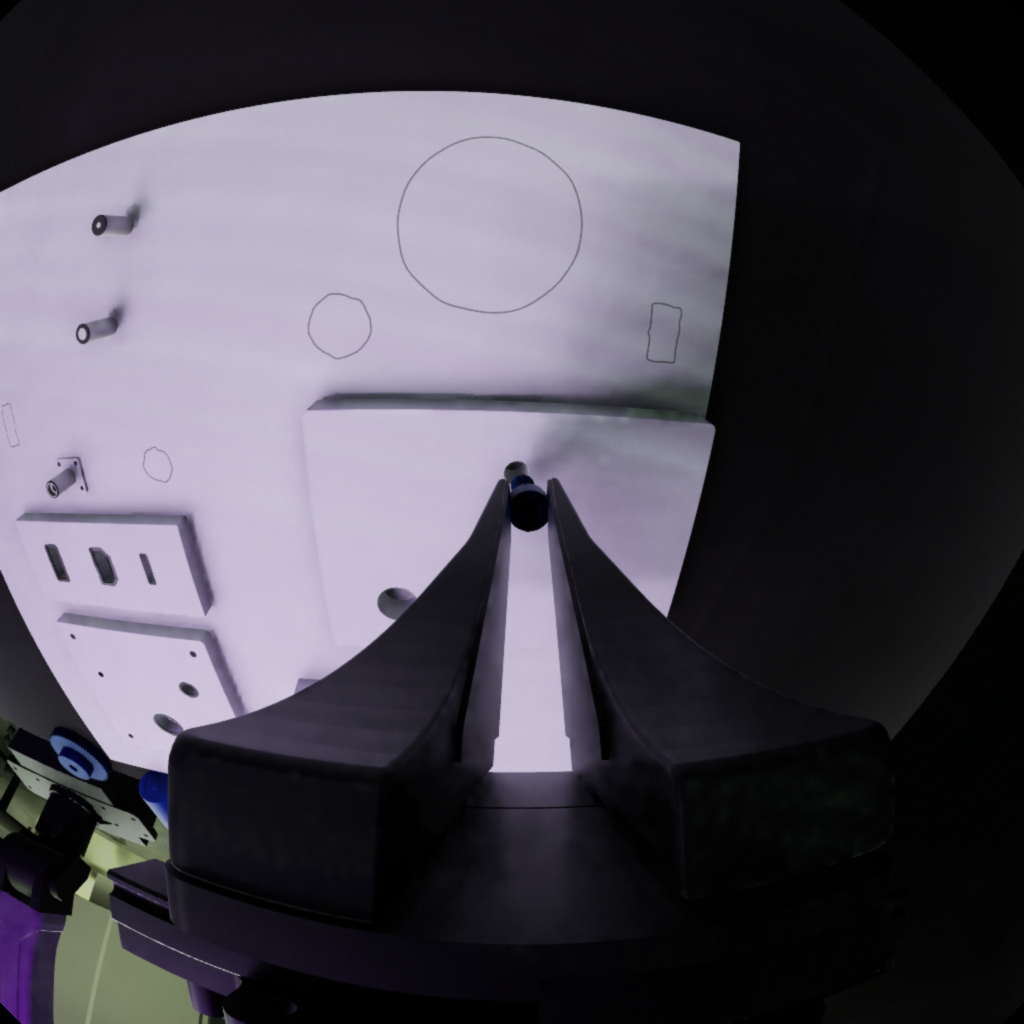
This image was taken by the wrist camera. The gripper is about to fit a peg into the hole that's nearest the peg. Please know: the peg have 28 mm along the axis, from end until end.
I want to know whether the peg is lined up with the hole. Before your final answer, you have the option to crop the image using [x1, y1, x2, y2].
[460, 440, 570, 550]
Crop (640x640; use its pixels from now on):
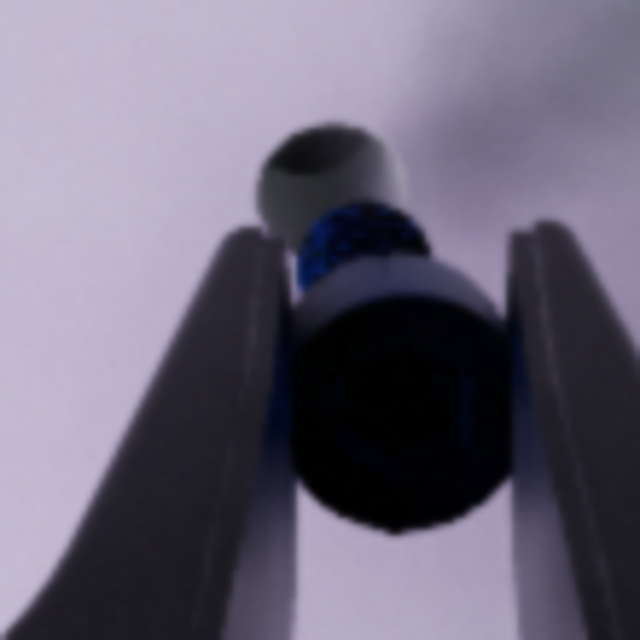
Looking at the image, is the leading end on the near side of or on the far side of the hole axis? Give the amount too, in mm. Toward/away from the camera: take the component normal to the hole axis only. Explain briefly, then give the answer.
Leading end at (363, 265), hole at (331, 193)
Gap along the axis ≈ 10.3 mm
Pushed straight in, it lands at (342, 195)
Its miss has a component of 4.8 px to the far side
Scale that way ≈ 14.98 px/mm
Offset = 4.8 / 14.98 = 0.3 mm
=> 0.3 mm to the far side
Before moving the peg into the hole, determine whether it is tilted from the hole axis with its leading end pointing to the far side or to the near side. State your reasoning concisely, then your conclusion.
If it were straight, the peg would be seen about 26° from end-on
It's seen about 16° from end-on
Its rear end leans 26 - 16 = 10° to the near side, so its leading end points to the far side
=> Far side
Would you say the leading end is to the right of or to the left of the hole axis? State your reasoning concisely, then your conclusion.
Leading end at (363, 265), hole at (331, 193)
Gap along the axis ≈ 10.3 mm
Pushed straight in, it lands at (342, 195)
Its miss has a component of 10.2 px right
Scale that way ≈ 16.42 px/mm
Offset = 10.2 / 16.42 = 0.6 mm
=> Right
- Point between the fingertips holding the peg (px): (385, 268)
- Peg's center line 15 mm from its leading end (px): (384, 340)
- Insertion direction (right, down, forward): [-0.10, -0.46, 0.88]
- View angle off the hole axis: 24 deg
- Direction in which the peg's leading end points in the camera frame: [-0.05, -0.31, 0.95]
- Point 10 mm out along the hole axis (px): (351, 261)
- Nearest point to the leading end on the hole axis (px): (351, 263)
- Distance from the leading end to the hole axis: 0.7 mm
